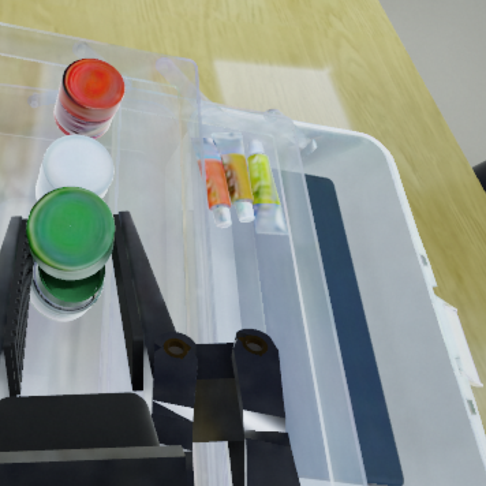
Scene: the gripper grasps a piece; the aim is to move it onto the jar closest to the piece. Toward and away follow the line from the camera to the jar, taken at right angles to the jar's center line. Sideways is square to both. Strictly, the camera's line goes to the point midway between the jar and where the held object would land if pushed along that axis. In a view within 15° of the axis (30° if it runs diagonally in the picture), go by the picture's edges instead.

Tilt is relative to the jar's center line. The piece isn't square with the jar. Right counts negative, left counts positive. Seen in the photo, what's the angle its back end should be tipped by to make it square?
-11°
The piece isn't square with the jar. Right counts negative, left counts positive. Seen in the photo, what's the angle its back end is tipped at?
11°
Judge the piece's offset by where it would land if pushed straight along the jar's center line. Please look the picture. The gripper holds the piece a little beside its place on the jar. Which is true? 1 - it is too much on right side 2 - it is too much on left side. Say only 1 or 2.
2
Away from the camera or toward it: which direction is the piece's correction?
Toward the camera.
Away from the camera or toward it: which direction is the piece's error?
Away from the camera.
